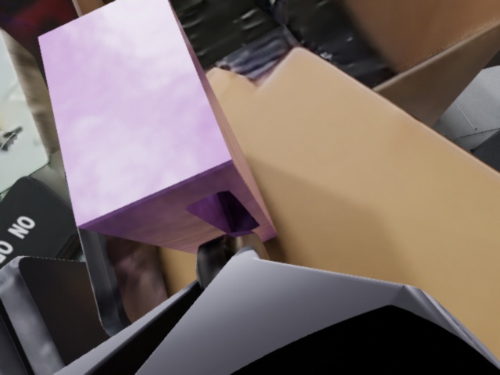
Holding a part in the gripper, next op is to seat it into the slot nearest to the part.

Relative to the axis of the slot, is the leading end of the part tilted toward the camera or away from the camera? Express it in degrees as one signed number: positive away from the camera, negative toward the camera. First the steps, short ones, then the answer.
If it were straight, the part would be seen about 78° from end-on
It's seen about 87° from end-on
Its tail end leans 87 - 78 = 9° away from the camera, so its leading end points toward the camera
=> -9

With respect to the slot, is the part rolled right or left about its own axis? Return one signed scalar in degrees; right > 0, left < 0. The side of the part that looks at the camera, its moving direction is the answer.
-4
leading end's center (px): [229, 235]
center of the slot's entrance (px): [231, 219]
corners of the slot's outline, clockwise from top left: [182, 207], [228, 187], [260, 226], [233, 237]
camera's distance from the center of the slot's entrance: 11.1 cm
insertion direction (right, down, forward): [-0.36, -0.88, 0.32]
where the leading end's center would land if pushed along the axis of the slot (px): [224, 223]
